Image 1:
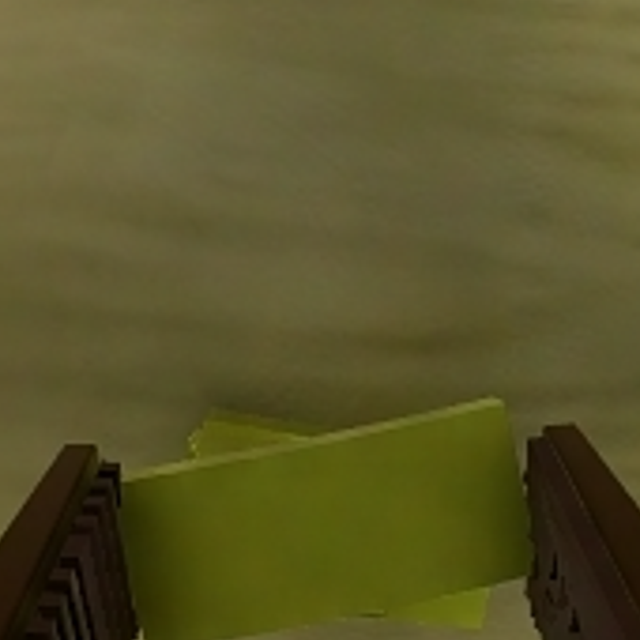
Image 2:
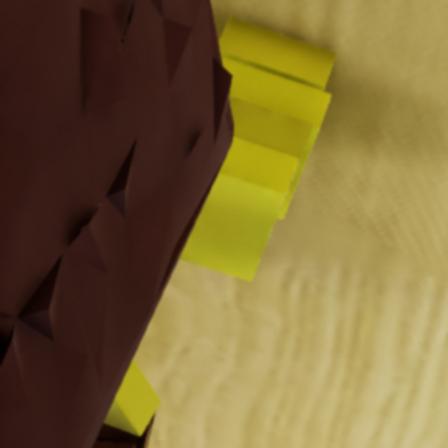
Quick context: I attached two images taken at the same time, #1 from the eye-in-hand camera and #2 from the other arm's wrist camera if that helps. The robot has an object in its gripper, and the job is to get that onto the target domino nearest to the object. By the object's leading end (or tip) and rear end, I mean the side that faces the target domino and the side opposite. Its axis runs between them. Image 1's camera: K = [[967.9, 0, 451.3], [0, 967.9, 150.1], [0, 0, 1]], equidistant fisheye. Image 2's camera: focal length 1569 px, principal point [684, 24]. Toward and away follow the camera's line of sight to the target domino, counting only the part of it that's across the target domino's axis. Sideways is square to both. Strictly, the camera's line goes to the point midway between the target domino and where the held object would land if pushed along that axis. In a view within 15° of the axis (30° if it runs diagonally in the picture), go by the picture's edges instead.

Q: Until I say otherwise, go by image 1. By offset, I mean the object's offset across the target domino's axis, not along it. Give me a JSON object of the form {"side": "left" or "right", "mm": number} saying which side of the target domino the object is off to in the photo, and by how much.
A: {"side": "left", "mm": 2.2}
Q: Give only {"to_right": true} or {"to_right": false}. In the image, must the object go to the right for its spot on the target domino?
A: {"to_right": true}
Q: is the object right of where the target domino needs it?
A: no
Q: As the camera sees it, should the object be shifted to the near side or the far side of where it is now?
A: the far side
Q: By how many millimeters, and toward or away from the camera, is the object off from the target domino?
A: 15.4 mm toward the camera.
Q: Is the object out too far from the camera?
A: No
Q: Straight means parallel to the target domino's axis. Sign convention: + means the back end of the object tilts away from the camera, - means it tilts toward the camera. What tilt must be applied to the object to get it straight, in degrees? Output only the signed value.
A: +9
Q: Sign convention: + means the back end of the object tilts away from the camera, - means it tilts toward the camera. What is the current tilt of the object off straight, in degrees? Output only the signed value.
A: -9
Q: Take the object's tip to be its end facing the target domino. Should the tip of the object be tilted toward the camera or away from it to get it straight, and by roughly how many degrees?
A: Toward the camera, 9°
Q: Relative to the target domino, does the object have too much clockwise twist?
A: No.
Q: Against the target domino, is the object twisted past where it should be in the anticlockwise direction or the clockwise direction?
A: anticlockwise
